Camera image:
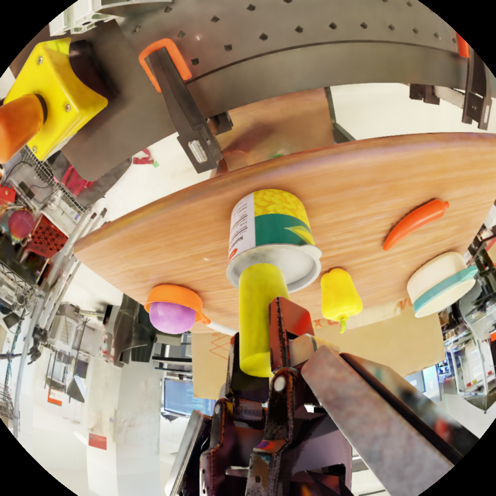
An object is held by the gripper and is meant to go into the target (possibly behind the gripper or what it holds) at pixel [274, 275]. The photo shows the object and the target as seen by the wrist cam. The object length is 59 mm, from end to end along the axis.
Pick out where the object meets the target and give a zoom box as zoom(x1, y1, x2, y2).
zoom(150, 210, 340, 400)
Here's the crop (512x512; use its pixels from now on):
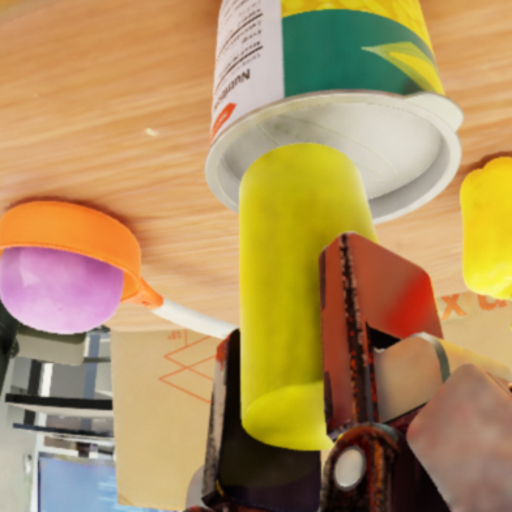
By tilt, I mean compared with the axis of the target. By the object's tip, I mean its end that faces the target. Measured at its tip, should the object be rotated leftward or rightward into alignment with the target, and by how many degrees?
Rightward, 4°
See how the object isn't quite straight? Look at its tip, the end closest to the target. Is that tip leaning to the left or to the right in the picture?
Left
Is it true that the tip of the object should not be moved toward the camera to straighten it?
No
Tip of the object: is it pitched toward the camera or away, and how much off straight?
Away, 18°
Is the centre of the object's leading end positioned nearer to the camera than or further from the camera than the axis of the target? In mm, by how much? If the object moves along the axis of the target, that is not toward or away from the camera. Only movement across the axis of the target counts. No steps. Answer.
nearer, 5.6 mm
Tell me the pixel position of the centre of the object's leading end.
(300, 191)
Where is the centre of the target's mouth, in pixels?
(334, 176)
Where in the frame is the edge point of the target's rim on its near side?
(332, 104)
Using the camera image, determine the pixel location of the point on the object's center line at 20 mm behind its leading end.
(308, 252)
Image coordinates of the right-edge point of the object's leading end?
(361, 183)
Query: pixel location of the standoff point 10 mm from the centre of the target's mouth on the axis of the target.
(337, 210)
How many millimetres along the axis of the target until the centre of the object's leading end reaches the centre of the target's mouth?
6.8 mm
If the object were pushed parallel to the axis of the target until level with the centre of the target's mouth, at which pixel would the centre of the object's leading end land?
(299, 167)
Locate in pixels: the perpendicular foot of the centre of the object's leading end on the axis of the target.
(336, 199)
